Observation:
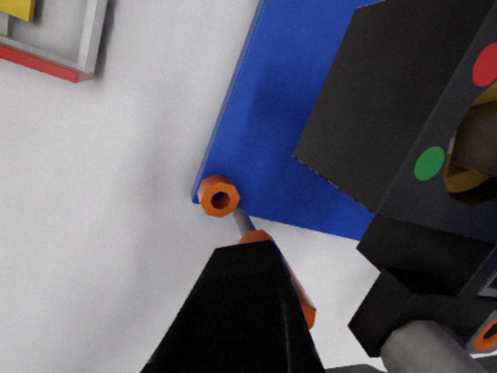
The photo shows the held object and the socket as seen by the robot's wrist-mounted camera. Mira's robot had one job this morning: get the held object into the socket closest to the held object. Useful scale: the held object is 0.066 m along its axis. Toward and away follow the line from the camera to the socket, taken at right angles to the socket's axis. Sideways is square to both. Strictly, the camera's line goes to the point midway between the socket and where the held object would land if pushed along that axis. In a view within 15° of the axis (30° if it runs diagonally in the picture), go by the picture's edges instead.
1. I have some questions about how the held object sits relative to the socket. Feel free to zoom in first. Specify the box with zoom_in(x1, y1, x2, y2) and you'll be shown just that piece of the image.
zoom_in(180, 150, 280, 250)
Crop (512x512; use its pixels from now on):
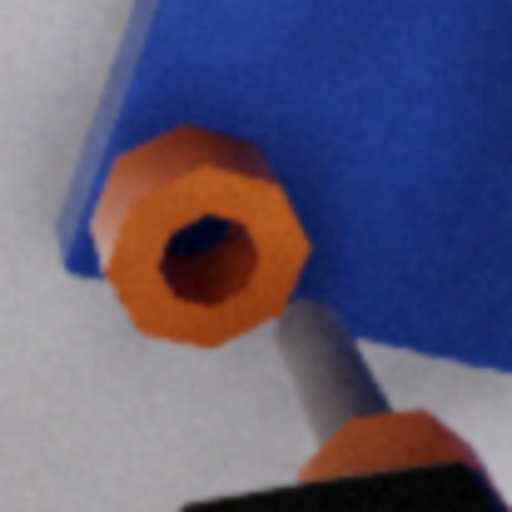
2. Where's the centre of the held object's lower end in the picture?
[298, 314]
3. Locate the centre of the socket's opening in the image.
[209, 261]
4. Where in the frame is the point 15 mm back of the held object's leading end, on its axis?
[339, 397]
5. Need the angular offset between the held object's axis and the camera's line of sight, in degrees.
32
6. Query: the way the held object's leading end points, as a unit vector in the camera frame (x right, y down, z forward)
[-0.27, -0.39, 0.88]
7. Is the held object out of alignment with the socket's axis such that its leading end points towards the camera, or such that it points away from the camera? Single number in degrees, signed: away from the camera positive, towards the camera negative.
1
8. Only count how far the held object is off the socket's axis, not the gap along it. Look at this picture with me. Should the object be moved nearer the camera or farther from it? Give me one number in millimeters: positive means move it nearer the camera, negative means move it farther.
+2.2 mm
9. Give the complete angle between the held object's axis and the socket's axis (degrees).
1
